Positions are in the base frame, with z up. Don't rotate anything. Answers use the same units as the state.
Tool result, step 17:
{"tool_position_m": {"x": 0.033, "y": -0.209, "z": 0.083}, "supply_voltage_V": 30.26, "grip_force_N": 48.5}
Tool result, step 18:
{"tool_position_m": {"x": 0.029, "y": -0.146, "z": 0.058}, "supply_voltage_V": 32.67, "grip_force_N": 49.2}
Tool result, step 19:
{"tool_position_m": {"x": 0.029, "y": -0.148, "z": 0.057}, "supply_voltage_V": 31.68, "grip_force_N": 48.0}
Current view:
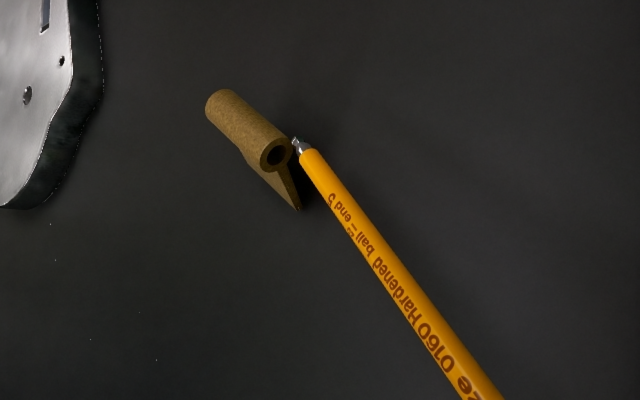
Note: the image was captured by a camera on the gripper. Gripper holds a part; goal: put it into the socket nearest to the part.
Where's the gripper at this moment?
{"x": 0.029, "y": -0.148, "z": 0.057}

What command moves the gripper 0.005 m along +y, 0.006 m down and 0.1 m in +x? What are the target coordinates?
{"x": 0.129, "y": -0.143, "z": 0.051}

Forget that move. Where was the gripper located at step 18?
{"x": 0.029, "y": -0.146, "z": 0.058}
